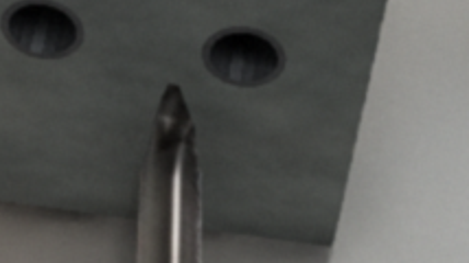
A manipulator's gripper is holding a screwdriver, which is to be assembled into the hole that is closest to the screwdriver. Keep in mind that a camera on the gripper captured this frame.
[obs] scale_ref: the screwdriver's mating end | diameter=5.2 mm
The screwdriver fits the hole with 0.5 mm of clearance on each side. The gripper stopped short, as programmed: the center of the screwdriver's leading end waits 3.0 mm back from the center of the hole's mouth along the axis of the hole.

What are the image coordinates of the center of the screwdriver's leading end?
[172, 88]
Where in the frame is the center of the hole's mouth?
[243, 57]
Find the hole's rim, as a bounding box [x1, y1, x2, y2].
[209, 32, 278, 81]
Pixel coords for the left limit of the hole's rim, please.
[209, 52]
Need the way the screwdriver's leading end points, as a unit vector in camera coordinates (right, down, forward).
[0.01, -0.69, 0.73]
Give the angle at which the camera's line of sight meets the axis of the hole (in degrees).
45
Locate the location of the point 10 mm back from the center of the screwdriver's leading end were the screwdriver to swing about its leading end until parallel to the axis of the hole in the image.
[159, 171]
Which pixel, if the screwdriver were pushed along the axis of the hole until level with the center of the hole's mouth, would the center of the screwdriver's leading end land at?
[176, 64]
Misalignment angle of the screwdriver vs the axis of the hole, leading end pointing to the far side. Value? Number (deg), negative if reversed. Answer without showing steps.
+4
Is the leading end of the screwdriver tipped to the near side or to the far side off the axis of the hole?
far side
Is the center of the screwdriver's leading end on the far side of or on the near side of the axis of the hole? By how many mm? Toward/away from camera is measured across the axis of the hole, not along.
2.2 mm to the far side
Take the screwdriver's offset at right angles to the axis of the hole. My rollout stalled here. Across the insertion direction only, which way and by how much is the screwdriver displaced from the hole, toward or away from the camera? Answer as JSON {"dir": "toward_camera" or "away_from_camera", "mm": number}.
{"dir": "away_from_camera", "mm": 2.2}
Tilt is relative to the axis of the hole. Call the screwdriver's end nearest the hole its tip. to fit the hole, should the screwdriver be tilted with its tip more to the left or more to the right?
right
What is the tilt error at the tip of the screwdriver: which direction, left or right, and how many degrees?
Left, 6°
